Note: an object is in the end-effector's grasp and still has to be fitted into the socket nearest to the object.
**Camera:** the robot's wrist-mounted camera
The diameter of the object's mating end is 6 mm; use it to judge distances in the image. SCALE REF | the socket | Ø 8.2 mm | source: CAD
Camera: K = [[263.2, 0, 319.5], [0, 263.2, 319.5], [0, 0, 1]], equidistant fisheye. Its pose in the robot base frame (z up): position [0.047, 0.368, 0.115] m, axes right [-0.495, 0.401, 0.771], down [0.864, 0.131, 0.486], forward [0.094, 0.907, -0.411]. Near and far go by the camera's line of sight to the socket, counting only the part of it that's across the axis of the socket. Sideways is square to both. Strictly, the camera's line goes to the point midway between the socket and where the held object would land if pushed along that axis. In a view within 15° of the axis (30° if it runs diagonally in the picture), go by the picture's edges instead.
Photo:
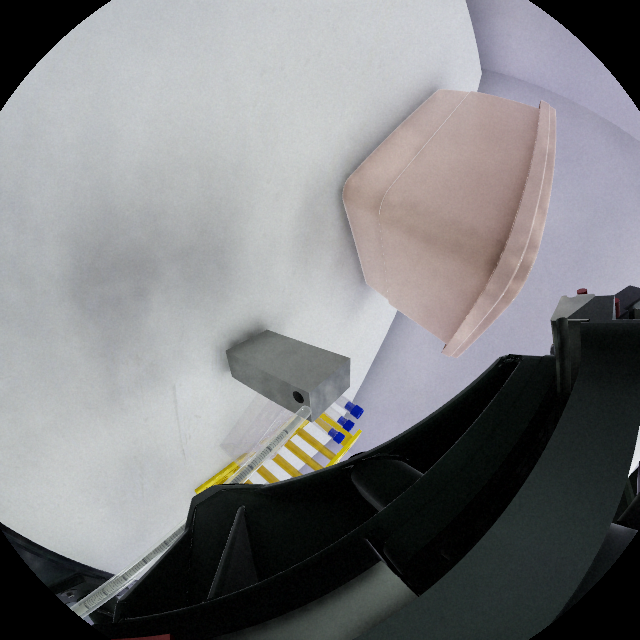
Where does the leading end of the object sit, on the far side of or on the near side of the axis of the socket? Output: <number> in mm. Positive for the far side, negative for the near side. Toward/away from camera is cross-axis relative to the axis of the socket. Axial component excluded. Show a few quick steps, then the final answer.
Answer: Leading end at (308, 408), socket at (298, 397)
Gap along the axis ≈ 4.6 mm
Pushed straight in, it lands at (313, 403)
Its miss has a component of 7.3 px to the near side
Scale that way ≈ 0.99 px/mm
Offset = 7.3 / 0.99 = 7.4 mm
So: -7.4
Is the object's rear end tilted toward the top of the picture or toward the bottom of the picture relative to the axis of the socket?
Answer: down
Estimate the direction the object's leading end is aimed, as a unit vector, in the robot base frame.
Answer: [-0.54, 0.84, -0.09]
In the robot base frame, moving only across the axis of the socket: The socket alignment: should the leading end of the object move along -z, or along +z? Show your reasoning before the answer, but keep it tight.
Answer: Move toward the bottom of the picture ≈ -8.1 mm, along [0.29, 0.18, 0.94]
Move to the far side ≈ 7.4 mm, along [0.80, 0.50, -0.34]
z: -8.1 × 0.94 + 7.4 × -0.34 = -10.1 mm
So: -z
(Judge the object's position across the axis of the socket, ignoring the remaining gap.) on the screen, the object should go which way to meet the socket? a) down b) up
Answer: b
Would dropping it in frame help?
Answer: No
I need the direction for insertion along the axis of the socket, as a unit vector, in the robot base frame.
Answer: [-0.53, 0.85, 0.00]
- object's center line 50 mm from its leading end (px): (242, 475)
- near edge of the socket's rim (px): (301, 394)
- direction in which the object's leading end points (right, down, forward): [0.54, -0.39, 0.75]
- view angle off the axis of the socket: 58 degrees
